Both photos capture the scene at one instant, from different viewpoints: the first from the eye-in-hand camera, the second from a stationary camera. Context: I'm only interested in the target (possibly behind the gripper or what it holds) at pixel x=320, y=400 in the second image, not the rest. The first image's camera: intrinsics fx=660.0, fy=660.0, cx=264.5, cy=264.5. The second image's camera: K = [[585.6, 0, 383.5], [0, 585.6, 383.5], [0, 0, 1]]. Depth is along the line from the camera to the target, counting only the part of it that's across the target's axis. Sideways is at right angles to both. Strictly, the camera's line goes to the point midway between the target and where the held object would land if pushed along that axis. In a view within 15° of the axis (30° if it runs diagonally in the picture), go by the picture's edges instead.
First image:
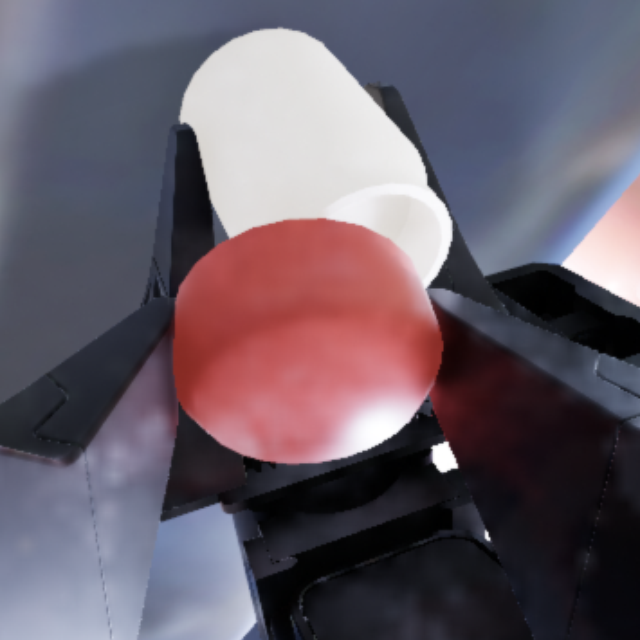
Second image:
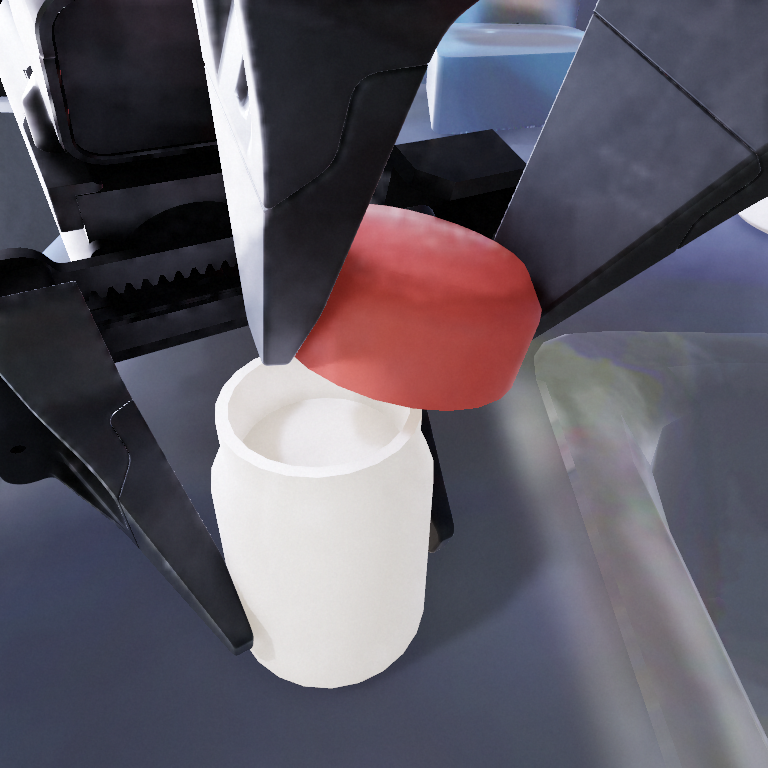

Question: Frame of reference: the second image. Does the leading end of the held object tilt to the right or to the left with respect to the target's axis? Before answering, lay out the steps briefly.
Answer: Leading end at (396, 337)
10 mm back along its center line: (411, 283)
If it were straight, that would be at (398, 285)
The difference has a component of 13.8 px to the right
At about 6.22 px/mm, that's 13.8 / 6.22 = 2.2 mm
Its rear end leans asin(2.2 / 10) = 13° that way, so its leading end points to the left
So: Left

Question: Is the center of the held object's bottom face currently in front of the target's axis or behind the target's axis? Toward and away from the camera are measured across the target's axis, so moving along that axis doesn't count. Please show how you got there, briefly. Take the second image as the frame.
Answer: The second image: leading end at (396, 337), target at (320, 400)
The first image: leading end at (299, 317), target at (366, 264)
Let g be the gap along the axis, d the offset away from the second image's camera, and s the offset to the right in the second image
s ≈ 12.8 mm
In the second image it looks 9.9 mm out along the axis: 0.77 g + 0.64 d - 0.06 s = 9.9
In the first image it looks -14.1 mm across the axis (right is positive): -0.83 d - 0.56 s = -14.1
Solving: g = 6.9 mm, d = 8.4 mm
So: Behind

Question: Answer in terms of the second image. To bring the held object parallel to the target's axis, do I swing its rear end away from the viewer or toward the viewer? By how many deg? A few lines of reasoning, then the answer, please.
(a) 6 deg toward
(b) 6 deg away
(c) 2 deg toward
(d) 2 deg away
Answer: Leading end at (396, 337)
10 mm back along its center line: (411, 283)
If it were straight, that would be at (398, 285)
The difference has a component of 3.3 px away from the viewer
At about 3.08 px/mm, that's 3.3 / 3.08 = 1.1 mm
Its rear end leans asin(1.1 / 10) = 6° that way, so its leading end points toward the viewer
So: a

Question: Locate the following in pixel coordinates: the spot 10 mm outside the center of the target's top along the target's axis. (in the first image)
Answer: (391, 302)

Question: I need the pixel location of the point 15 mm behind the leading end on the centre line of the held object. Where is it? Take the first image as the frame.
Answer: (310, 389)

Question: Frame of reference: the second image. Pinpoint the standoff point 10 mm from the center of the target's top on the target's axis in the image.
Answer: (317, 350)

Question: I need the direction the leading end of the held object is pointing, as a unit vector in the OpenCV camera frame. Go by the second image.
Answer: [-0.24, 0.83, 0.51]

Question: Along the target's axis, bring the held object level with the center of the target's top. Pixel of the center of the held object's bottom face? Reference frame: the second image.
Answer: (394, 369)

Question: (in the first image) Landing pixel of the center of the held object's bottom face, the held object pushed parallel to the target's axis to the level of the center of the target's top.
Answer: (285, 290)

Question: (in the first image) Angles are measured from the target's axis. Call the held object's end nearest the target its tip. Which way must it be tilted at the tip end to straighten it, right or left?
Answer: left

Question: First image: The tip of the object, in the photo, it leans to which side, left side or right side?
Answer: right
